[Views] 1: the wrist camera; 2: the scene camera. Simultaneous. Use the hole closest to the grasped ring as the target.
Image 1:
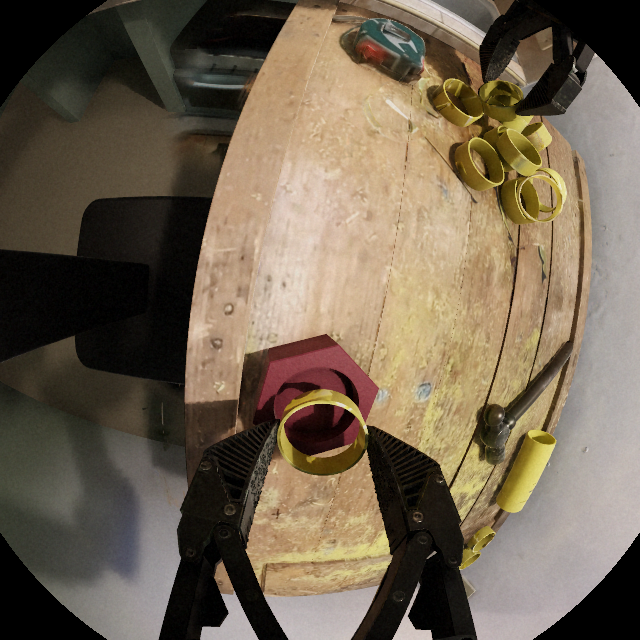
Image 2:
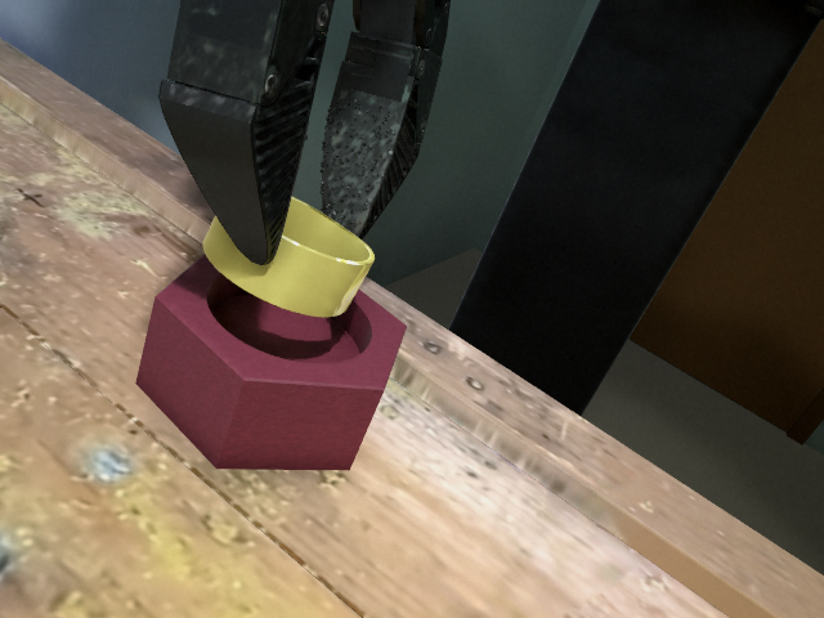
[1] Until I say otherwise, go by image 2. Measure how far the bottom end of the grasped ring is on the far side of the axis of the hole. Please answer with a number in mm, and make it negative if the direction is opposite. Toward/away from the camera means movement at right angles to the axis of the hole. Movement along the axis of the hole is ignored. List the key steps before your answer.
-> Image 2: leading end at (277, 274), hole at (292, 311)
Image 1: leading end at (321, 426), hole at (317, 407)
Let g be the gap along the axis, d the offset away from image 2's camera, and s the offset to the right in image 2
s ≈ -8.4 mm
In image 2 it looks 9.9 mm out along the axis: 0.86 g + 0.51 d + 0.01 s = 9.9
In image 1 it looks -2.3 mm across the axis (right is positive): -1.0 d - 0.02 s = -2.3
Solving: g = 10.1 mm, d = 2.5 mm
Final answer: +2.5

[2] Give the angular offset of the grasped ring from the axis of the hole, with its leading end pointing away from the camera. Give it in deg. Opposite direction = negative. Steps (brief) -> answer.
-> If it were straight, the grasped ring would be seen about 62° from end-on
It's seen about 70° from end-on
Its back end leans 70 - 62 = 8° away from the camera, so its leading end points towards the camera
Final answer: -8

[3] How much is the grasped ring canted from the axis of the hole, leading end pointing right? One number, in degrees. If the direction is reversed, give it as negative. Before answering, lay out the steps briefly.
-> Leading end at (277, 274)
20 mm back along its center line: (303, 223)
If it were straight, that would be at (293, 222)
The difference has a component of 9.9 px right
At about 3.18 px/mm, that's 9.9 / 3.18 = 3.1 mm
Its back end leans asin(3.1 / 20) = 9° that way, so its leading end points left
Final answer: -9
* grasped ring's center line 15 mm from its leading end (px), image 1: (322, 437)
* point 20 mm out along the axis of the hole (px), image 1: (324, 422)
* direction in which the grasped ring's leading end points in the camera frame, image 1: [-0.02, -0.05, 1.00]
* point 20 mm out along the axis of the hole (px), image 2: (309, 260)
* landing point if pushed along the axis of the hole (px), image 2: (269, 300)
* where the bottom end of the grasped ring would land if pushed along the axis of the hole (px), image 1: (318, 418)

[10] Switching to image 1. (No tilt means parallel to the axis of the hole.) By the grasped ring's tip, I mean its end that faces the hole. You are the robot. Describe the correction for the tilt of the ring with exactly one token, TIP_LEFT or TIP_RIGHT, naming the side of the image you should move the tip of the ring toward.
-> TIP_LEFT

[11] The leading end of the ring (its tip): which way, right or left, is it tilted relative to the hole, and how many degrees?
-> Right, 8°
